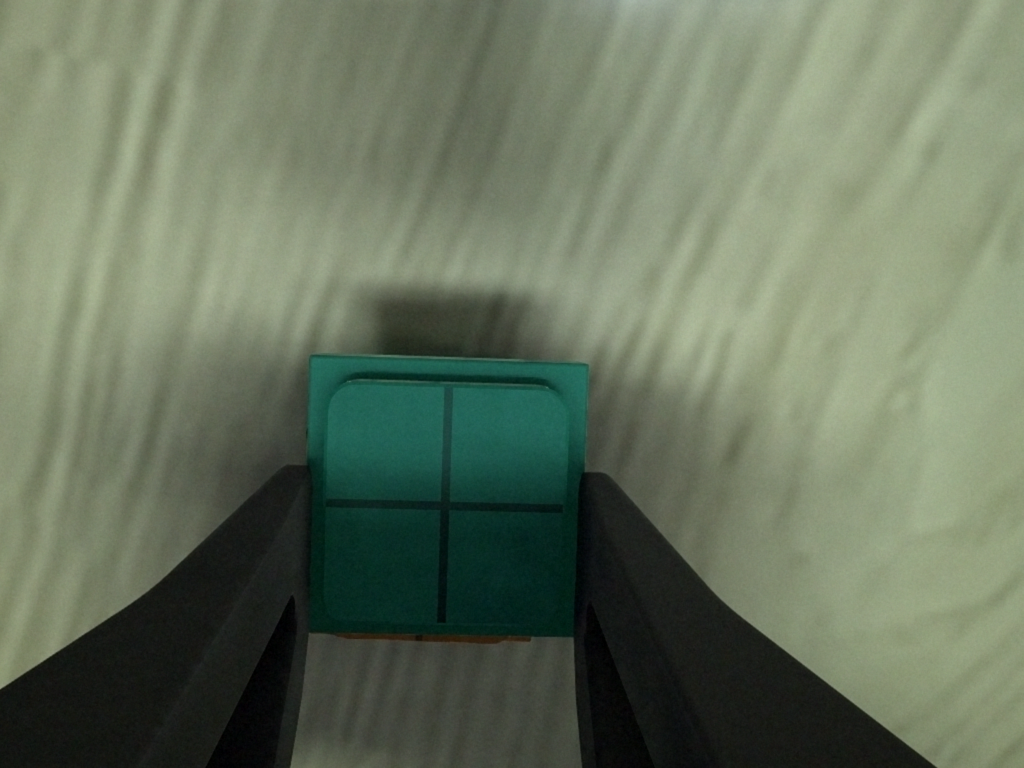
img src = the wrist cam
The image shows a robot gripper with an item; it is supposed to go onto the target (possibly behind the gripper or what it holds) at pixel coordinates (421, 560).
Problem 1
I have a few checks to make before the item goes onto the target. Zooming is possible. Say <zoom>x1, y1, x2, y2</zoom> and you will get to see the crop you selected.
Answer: <zoom>130, 198, 700, 768</zoom>
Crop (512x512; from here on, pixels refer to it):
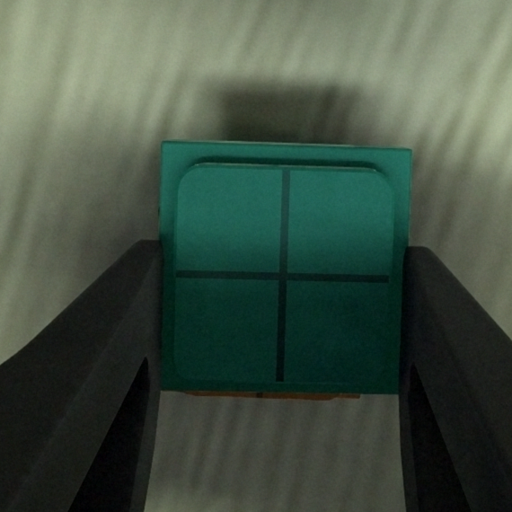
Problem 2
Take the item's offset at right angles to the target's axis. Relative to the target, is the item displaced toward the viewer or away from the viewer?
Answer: Toward the viewer
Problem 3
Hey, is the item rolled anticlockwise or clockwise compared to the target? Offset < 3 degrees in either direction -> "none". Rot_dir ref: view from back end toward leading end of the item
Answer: none
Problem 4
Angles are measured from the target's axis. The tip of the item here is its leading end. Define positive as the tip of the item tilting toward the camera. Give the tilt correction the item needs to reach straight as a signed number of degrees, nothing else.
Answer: 19
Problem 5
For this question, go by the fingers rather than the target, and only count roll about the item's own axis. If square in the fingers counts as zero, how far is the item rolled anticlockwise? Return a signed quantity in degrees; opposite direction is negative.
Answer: 0
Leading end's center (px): x=284, y=258
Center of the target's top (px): x=261, y=325
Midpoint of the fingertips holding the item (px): x=284, y=279
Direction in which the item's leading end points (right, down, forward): [-0.05, -0.05, 1.00]
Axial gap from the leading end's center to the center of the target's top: 5.7 mm
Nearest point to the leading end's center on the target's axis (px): x=259, y=347
